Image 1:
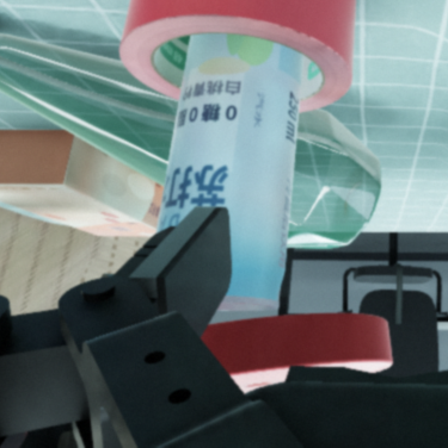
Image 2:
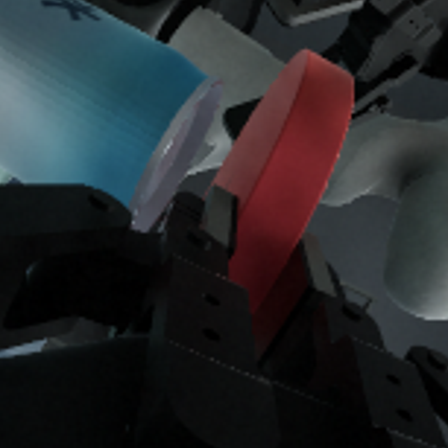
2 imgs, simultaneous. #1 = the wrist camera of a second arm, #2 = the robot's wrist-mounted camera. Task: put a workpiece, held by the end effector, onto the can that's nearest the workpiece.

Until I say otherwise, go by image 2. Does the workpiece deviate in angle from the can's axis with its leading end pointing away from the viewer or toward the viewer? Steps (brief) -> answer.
If it were straight, the workpiece would be seen about 86° from end-on
It's seen about 96° from end-on
Its rear end leans 96 - 86 = 10° away from the viewer, so its leading end points toward the viewer
Final answer: Toward

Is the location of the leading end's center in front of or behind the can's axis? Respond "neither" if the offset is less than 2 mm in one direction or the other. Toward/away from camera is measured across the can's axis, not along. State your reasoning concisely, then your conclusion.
Image 2: leading end at (223, 191), can at (178, 162)
Image 1: leading end at (257, 341), can at (214, 306)
Let g be the gap along the axis, d the offset away from image 2's camera, and s the offset downward in image 2
s ≈ 1.0 mm
In image 2 it looks 15.7 mm out along the axis: 0.99 g + 0.15 d = 15.7
In image 1 it looks 16.4 mm across the axis (right is positive): 0.69 d + 0.72 s = 16.4
Solving: g = 12.4 mm, d = 22.7 mm
Final answer: Behind
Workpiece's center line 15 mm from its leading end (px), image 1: (258, 385)
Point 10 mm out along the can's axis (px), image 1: (211, 334)
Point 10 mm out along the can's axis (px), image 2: (211, 181)
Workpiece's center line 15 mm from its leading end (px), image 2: (268, 215)
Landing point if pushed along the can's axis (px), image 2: (186, 171)
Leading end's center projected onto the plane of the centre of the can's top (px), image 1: (260, 305)
